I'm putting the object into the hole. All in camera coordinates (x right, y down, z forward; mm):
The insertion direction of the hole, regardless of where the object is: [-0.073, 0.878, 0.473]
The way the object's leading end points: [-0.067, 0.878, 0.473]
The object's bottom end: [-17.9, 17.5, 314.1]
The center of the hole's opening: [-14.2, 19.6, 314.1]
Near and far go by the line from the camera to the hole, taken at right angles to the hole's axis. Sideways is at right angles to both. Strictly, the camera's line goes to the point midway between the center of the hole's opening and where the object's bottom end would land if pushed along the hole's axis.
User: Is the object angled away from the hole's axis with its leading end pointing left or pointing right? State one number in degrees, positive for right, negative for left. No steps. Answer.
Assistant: 0
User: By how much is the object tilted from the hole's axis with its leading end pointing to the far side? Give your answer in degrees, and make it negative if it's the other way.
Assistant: 0
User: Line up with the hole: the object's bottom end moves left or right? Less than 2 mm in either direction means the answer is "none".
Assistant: right
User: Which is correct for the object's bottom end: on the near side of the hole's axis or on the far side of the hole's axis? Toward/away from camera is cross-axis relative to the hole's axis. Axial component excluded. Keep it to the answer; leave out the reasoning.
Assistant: far side
